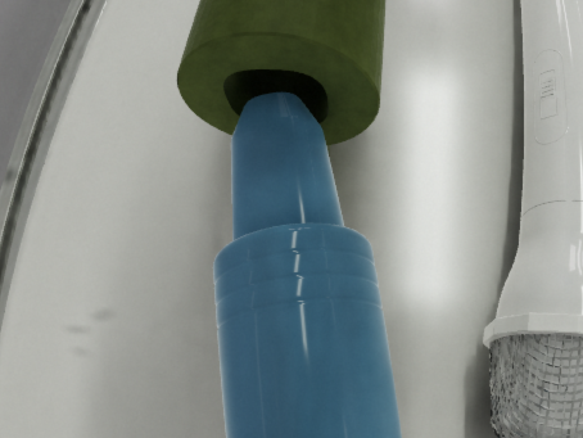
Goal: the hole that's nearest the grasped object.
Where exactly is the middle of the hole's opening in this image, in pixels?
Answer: (276, 100)
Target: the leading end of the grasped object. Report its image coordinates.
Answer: (274, 113)
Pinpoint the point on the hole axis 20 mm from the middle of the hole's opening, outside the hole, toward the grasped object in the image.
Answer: (263, 177)
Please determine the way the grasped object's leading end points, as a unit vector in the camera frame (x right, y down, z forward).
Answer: [-0.11, -0.96, 0.28]
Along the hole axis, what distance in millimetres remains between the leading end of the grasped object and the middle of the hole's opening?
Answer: 2 mm
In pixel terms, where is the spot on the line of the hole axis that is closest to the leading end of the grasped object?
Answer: (275, 107)
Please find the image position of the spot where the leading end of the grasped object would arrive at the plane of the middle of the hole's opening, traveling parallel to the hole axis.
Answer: (276, 106)
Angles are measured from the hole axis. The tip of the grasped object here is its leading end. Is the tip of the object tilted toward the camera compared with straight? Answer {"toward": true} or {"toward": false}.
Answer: {"toward": false}
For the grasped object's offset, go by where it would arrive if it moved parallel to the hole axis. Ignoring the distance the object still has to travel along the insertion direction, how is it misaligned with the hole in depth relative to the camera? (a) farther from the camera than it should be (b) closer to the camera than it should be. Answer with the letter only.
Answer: a
